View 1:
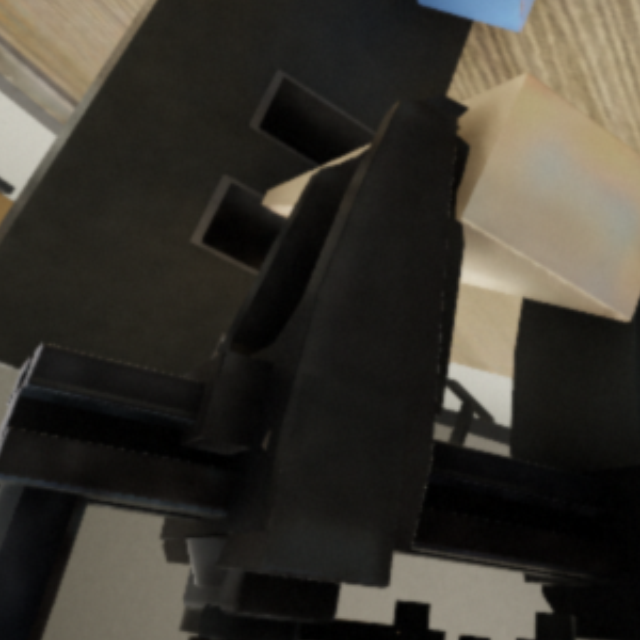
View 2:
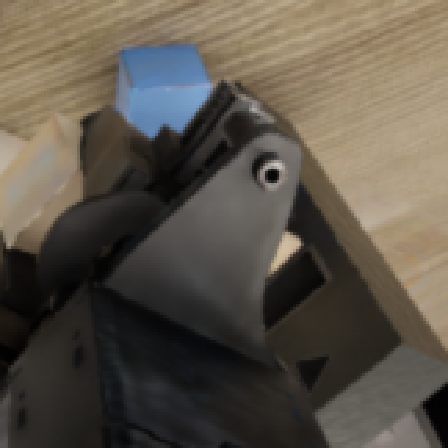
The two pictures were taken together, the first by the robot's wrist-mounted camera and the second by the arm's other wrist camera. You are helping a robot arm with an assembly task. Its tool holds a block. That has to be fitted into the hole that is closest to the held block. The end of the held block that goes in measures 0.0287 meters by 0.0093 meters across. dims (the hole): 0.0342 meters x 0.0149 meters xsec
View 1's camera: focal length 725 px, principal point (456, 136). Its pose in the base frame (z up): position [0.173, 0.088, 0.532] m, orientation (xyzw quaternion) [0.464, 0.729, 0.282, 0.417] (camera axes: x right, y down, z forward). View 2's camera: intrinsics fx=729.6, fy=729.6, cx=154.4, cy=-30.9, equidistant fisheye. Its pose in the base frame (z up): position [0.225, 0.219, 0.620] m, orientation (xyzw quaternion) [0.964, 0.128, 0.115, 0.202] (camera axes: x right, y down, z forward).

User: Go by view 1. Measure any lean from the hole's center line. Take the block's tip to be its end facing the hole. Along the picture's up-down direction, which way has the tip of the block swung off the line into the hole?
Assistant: Upward
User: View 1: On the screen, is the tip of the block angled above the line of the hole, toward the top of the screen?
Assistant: Yes
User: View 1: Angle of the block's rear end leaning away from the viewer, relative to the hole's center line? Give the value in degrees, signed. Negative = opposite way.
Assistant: -8
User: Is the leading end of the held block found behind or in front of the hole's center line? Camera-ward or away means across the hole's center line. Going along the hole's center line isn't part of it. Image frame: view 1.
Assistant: behind
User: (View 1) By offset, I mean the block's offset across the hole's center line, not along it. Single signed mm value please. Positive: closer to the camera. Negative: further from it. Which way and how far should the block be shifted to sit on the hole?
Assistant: 7
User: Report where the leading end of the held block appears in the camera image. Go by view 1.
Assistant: (318, 226)
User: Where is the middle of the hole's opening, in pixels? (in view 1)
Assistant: (282, 246)
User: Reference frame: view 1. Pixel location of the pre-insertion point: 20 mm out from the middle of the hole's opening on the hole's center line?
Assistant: (324, 237)
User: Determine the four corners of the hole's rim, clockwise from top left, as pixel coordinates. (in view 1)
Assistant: (230, 181), (353, 249), (330, 307), (200, 242)
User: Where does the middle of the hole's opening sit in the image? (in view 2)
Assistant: (276, 299)
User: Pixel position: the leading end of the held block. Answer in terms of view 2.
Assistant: (270, 271)
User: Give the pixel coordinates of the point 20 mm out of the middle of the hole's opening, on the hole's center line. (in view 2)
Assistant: (235, 278)
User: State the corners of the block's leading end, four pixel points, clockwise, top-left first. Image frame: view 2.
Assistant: (236, 295), (299, 236), (304, 245), (241, 305)
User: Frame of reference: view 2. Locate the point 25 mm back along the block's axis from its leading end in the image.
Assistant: (216, 253)
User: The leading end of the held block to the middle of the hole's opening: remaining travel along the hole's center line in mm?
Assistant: 5 mm
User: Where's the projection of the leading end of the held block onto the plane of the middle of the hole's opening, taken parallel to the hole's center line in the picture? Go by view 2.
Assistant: (279, 276)
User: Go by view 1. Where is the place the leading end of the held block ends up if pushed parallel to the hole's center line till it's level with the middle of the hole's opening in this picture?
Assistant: (309, 228)
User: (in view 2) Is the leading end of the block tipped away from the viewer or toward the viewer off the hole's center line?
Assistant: away
